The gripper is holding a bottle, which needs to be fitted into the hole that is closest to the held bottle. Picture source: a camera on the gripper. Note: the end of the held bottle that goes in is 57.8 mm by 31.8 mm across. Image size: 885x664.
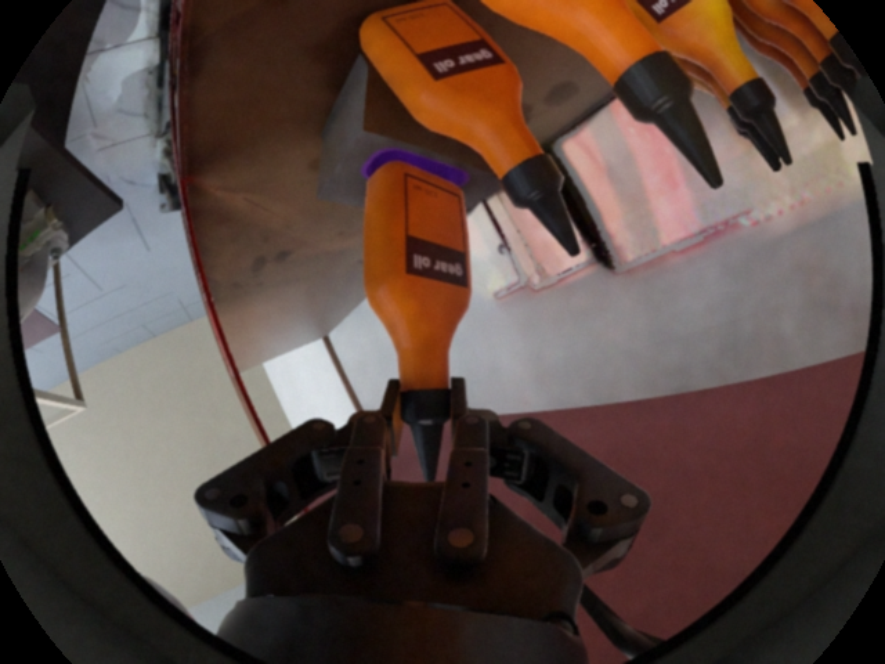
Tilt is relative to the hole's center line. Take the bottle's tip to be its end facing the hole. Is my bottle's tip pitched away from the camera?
Yes.
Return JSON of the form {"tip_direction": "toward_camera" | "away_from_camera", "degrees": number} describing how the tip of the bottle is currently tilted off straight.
{"tip_direction": "away_from_camera", "degrees": 5.5}
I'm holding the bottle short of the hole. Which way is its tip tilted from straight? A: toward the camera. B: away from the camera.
B
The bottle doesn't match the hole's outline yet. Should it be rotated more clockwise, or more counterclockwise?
It should be rotated more counterclockwise.
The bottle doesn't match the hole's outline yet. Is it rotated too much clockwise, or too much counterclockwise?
It's rotated too much clockwise.
